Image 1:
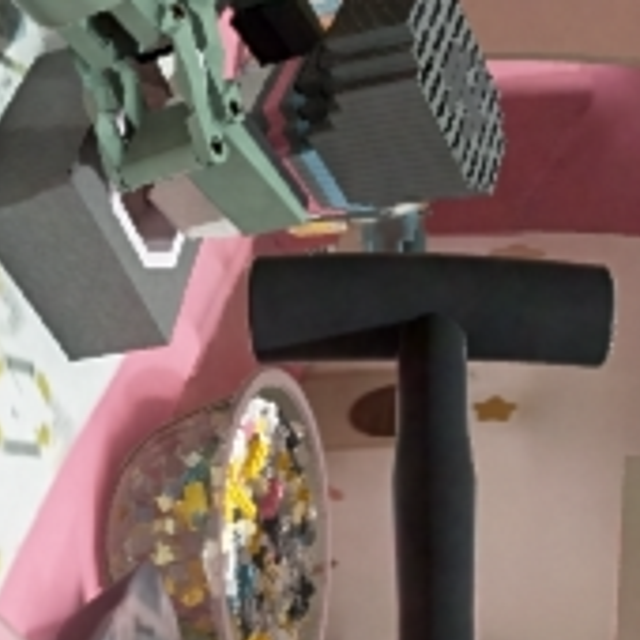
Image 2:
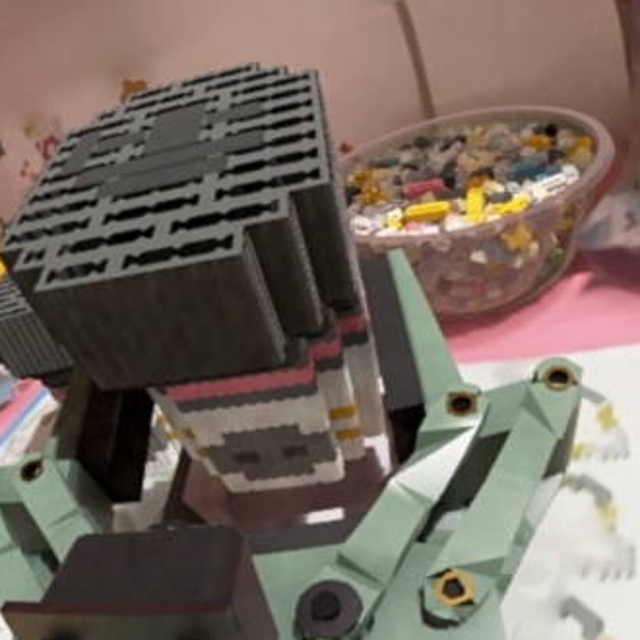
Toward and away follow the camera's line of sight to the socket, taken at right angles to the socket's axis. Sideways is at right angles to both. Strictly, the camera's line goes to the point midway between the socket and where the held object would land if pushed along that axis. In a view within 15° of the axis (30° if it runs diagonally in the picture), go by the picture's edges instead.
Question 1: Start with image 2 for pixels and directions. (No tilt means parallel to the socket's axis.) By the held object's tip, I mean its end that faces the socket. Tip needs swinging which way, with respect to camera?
Toward the camera.
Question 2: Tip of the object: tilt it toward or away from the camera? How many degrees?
Toward, 13°
